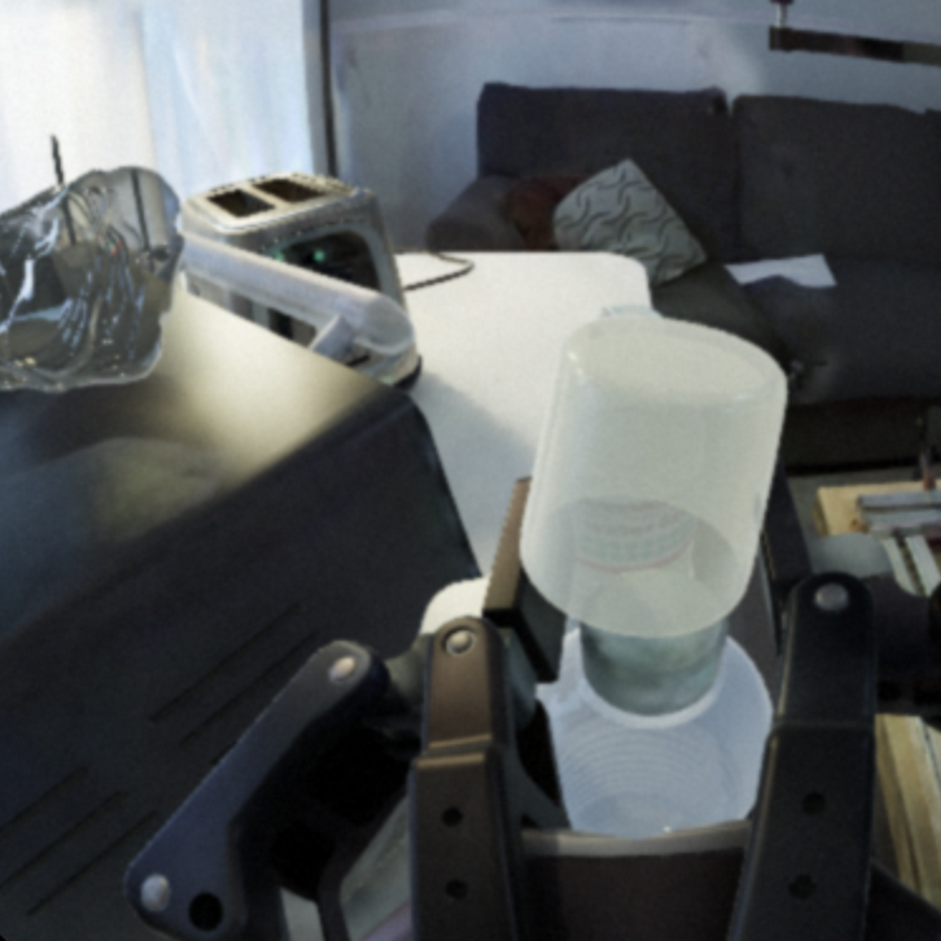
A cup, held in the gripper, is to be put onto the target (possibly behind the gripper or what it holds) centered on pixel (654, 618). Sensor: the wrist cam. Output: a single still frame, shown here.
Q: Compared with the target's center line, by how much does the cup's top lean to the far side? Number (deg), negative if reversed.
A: 8.4
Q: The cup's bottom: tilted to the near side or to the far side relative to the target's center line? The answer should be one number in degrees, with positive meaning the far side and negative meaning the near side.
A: -8.4
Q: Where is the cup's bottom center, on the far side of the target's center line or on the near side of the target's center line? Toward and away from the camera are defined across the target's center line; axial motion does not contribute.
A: far side
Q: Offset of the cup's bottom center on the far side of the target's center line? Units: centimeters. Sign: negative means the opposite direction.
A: 0.4
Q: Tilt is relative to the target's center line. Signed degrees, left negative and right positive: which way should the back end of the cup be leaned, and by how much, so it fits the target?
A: -7.6°
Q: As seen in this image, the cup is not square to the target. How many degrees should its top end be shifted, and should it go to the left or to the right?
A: 7.6 degrees, to the left
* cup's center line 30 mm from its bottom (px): (667, 401)
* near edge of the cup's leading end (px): (631, 637)
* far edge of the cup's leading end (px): (638, 493)
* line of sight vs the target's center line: 36.5°
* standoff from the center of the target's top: 1.3 cm
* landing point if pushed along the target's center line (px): (633, 601)
